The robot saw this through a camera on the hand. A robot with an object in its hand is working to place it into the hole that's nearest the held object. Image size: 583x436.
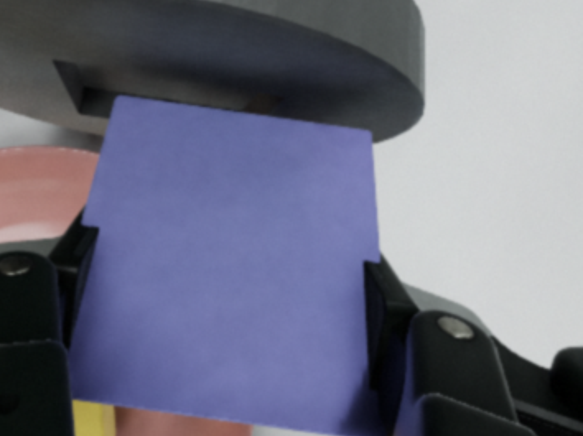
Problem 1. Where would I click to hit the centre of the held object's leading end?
(230, 165)
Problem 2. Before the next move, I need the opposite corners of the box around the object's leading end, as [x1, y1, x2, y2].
[115, 92, 373, 215]
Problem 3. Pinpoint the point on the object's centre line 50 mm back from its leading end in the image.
(208, 369)
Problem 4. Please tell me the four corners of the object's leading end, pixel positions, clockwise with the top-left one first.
(115, 92), (373, 128), (308, 215), (132, 191)
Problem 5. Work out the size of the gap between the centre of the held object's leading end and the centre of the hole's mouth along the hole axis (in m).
0.0178 m
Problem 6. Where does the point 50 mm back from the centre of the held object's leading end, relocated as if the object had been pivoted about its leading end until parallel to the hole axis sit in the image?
(208, 363)
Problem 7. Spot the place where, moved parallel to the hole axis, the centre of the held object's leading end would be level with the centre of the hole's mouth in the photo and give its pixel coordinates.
(237, 104)
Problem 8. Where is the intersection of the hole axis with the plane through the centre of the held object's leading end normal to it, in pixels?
(156, 163)
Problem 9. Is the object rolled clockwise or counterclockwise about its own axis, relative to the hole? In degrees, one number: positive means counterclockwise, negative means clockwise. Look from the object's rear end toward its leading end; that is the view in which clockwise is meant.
+7
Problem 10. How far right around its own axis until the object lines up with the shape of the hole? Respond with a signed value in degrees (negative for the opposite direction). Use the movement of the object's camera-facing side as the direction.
+7
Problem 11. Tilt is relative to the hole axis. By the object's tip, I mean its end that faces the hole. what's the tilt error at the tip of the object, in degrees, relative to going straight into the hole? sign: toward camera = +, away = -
-17°
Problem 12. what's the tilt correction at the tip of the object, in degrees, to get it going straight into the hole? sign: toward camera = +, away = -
+17°
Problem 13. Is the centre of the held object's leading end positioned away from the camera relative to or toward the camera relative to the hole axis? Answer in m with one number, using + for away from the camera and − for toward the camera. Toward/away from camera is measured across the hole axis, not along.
-0.0140
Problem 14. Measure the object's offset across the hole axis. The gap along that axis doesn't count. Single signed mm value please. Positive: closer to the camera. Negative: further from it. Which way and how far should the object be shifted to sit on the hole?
-14.0
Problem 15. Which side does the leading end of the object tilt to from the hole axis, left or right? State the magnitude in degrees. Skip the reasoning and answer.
Right, 1°
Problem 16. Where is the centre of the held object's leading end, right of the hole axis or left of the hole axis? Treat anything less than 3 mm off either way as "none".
Right
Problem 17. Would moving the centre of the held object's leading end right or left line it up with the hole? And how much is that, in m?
Left, 0.0214 m
